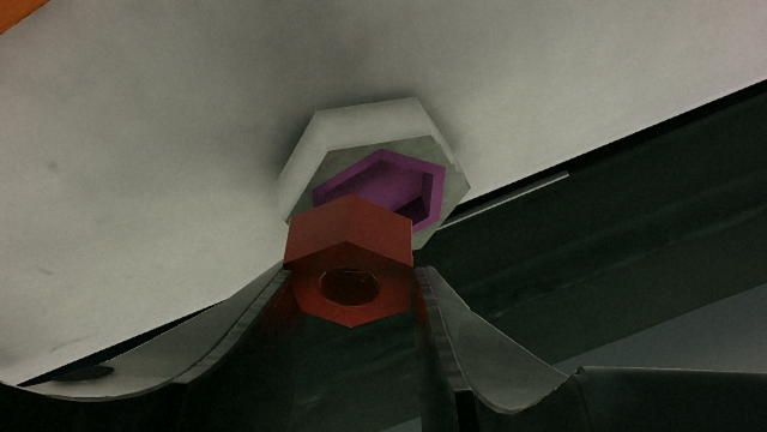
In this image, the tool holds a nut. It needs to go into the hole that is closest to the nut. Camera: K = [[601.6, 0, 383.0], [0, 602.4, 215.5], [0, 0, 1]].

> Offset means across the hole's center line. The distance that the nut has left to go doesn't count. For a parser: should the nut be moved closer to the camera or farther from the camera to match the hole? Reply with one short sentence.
It should be moved farther from the camera.

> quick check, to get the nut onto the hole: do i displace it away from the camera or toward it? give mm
away from the camera, 7.5 mm

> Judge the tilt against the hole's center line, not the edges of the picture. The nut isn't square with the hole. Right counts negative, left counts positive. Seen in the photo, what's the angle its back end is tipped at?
15°

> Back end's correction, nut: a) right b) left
a

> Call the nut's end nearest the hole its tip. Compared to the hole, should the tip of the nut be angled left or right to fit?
Left.

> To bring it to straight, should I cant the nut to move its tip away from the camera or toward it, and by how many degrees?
Tip toward the camera, 4°

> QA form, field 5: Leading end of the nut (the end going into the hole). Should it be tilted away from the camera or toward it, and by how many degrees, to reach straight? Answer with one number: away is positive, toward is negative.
-4°

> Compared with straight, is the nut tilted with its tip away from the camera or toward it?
It's tilted with its tip away from the camera.

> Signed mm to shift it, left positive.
-9.3 mm
